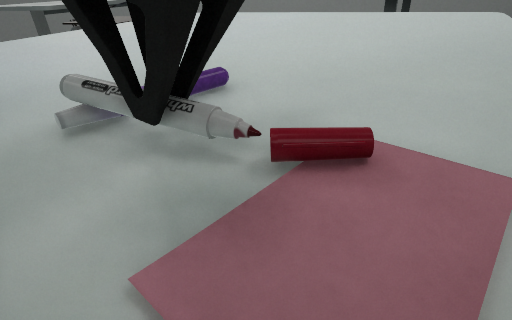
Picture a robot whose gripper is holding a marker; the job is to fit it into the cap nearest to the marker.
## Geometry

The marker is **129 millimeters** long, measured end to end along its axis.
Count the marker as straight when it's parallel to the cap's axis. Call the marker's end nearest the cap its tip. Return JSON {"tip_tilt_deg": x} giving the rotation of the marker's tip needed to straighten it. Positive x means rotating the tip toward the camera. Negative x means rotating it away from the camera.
{"tip_tilt_deg": -19}
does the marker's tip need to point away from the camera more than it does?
yes
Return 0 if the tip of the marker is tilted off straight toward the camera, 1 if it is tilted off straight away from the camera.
0
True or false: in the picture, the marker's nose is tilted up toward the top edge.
False
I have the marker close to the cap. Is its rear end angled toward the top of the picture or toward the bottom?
Top
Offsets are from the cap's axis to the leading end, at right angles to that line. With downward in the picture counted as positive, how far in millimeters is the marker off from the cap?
-5.0 mm
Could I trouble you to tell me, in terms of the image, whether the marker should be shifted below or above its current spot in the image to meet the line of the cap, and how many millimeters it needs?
Below, 5.0 mm
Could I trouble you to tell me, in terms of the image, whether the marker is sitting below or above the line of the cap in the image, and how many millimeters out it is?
Above, 5.0 mm
